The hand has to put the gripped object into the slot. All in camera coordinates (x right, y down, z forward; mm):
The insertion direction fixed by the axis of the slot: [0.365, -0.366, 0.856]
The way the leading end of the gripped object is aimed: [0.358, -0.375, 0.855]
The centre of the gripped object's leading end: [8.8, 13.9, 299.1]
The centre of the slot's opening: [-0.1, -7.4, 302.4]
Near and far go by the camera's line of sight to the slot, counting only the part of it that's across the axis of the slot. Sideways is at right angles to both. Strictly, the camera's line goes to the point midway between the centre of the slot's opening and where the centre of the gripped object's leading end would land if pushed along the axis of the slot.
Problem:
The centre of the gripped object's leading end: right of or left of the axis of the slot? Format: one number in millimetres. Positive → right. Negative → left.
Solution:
21.2

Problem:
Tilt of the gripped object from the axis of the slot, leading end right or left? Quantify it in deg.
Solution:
1 degree left

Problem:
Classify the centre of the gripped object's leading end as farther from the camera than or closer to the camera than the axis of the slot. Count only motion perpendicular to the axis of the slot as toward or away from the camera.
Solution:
farther
